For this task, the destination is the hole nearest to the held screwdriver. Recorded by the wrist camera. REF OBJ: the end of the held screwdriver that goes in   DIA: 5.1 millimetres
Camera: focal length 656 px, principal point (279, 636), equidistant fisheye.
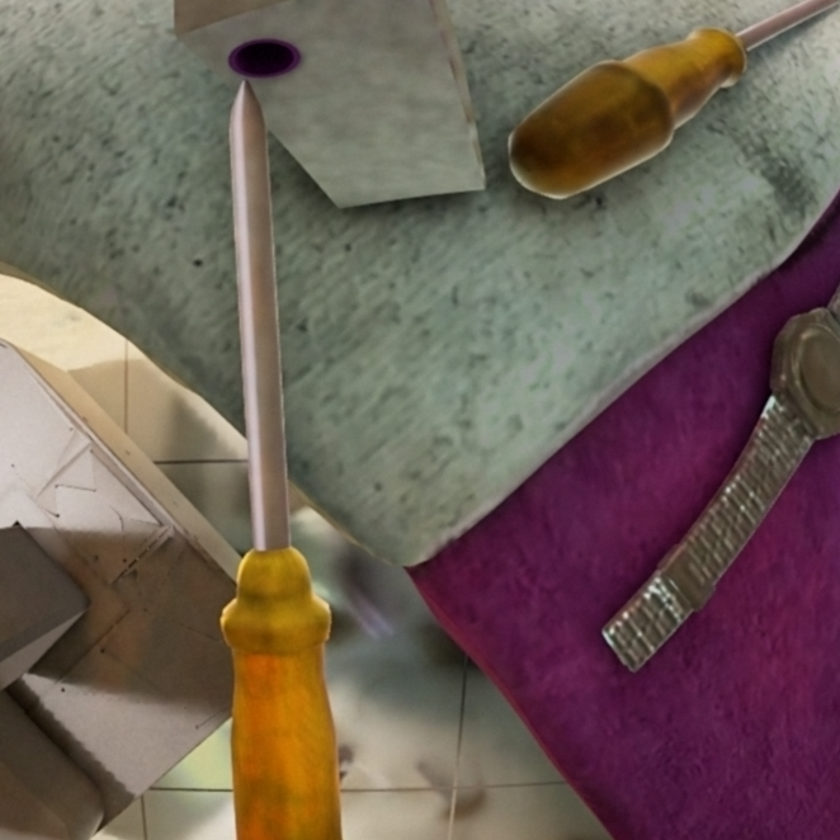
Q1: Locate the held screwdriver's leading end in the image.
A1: (245, 81)
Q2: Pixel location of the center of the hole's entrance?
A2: (264, 59)
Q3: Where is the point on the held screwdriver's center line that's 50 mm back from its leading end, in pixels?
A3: (262, 403)
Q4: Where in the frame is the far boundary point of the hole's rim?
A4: (265, 74)
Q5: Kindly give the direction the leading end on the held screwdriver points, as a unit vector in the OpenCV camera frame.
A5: [-0.05, -0.96, -0.29]
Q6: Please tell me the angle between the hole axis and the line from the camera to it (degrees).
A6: 52 deg
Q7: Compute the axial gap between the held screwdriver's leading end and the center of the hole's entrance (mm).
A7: 4.1 mm
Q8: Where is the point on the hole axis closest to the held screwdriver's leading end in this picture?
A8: (266, 79)
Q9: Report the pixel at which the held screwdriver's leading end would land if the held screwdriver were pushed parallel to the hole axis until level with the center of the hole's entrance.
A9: (243, 61)
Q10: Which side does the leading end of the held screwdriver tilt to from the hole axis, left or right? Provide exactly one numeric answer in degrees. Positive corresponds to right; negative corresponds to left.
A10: 1
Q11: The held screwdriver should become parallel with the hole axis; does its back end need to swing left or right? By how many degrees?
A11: right, 1 deg
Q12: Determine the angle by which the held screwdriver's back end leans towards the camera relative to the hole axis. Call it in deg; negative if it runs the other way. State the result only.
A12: -4
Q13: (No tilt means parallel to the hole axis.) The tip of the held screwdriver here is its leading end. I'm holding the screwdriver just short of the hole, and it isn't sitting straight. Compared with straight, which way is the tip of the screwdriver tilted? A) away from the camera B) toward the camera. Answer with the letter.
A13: B
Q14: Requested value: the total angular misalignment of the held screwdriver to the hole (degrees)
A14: 4 deg
